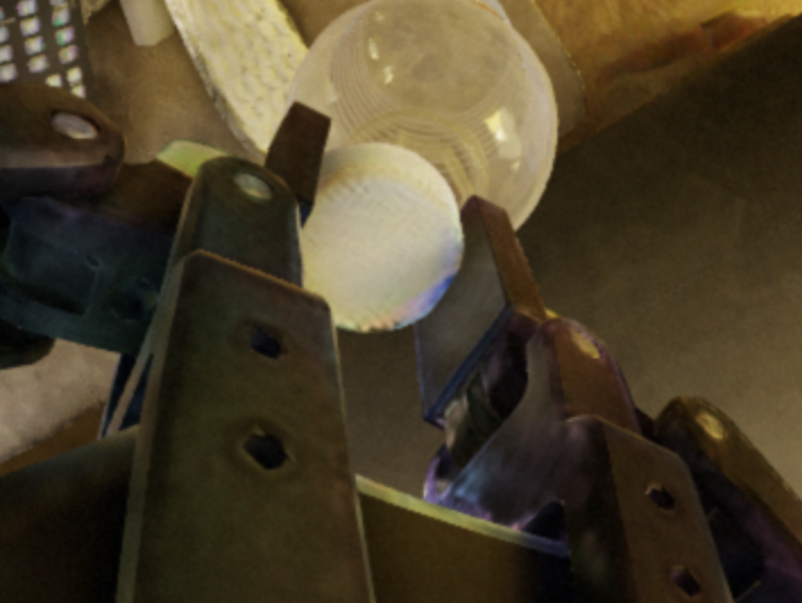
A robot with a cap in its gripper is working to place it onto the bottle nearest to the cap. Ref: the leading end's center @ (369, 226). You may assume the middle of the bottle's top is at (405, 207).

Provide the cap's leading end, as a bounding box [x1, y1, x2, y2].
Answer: [281, 141, 458, 303]

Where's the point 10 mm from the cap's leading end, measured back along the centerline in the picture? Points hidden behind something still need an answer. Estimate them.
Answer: (369, 254)

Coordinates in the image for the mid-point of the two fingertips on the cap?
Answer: (375, 205)

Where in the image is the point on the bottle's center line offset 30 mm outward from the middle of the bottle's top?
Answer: (389, 289)

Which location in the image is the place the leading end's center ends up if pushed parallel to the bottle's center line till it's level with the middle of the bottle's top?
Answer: (376, 204)
